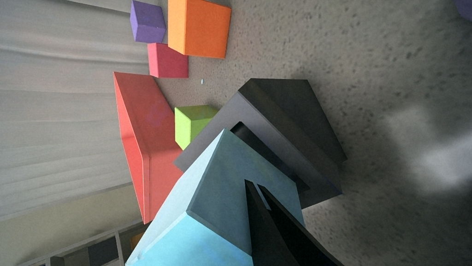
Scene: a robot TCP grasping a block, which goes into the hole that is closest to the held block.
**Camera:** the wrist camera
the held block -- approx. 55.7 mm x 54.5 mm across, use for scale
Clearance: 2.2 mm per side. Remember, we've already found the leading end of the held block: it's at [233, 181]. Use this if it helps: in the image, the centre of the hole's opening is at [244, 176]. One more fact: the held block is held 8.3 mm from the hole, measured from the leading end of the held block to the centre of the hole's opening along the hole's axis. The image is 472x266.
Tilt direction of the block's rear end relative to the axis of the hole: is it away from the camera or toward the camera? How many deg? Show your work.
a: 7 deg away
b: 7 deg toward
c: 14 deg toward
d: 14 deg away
If it were straight, the block would be seen about 49° from end-on
It's seen about 42° from end-on
Its rear end leans 49 - 42 = 7° toward the camera, so its leading end points away from the camera
Answer: b
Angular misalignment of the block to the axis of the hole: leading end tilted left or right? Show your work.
Leading end at [233, 181]
30 mm back along its center line: [225, 221]
If it were straight, that would be at [214, 222]
The difference has a component of 9.3 px right
At about 1.98 px/mm, that's 9.3 / 1.98 = 4.7 mm
Its rear end leans asin(4.7 / 30) = 9° that way, so its leading end points left
Answer: Left
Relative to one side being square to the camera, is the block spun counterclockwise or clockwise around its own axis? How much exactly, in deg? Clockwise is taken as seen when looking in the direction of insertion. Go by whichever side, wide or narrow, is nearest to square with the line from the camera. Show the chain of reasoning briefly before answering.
Across its leading end, its midline runs from [199, 156] to [265, 204]
Square to the camera, that would run from [192, 171] to [276, 191]
So it's rolled about 29° clockwise
Answer: Clockwise, 29 deg
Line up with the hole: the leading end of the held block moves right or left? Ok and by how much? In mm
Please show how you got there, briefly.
Leading end at [233, 181], hole at [244, 176]
Gap along the axis ≈ 8.3 mm
Pushed straight in, it lands at [237, 173]
Its miss has a component of 7.8 px left
Scale that way ≈ 1.48 px/mm
Offset = 7.8 / 1.48 = 5.3 mm
Answer: Right, 5.3 mm
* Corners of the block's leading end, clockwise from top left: [225, 126], [296, 182], [240, 223], [177, 180]
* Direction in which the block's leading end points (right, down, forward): [0.14, -0.44, 0.89]
